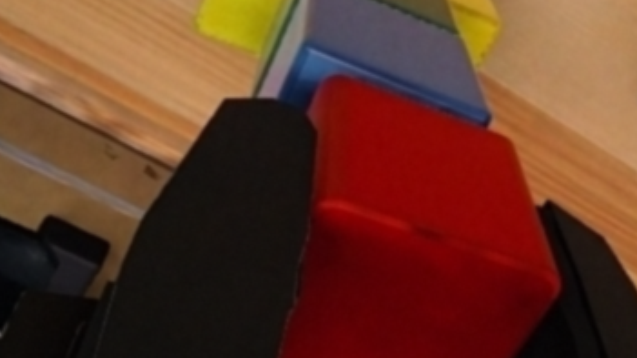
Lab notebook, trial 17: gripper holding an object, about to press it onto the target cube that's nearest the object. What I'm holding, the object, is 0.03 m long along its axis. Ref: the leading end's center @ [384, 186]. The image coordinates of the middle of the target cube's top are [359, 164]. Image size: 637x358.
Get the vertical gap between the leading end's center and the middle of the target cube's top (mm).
0 mm

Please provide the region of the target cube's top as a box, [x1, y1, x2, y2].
[227, 39, 497, 271]

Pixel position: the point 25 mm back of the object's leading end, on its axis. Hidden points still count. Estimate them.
[392, 305]

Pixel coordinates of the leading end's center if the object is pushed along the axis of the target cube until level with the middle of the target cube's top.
[384, 184]

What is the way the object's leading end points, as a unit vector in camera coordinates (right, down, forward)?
[-0.05, -0.47, 0.88]

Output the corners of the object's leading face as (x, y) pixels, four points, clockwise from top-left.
[326, 65], [522, 140], [433, 288], [252, 230]

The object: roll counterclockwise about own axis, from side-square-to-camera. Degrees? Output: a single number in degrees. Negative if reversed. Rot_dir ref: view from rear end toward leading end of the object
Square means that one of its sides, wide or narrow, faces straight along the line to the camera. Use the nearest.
-26.9

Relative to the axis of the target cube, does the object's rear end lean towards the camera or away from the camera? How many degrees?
away, 1.1°

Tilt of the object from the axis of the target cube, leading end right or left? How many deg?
right, 0.5°

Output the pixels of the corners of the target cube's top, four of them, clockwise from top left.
[302, 39], [497, 117], [409, 271], [227, 209]

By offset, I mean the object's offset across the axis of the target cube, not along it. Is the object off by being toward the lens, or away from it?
Away from the lens, 4 mm.

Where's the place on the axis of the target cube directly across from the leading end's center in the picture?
[360, 166]

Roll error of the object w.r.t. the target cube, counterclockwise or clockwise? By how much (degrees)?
counterclockwise, 0.7°
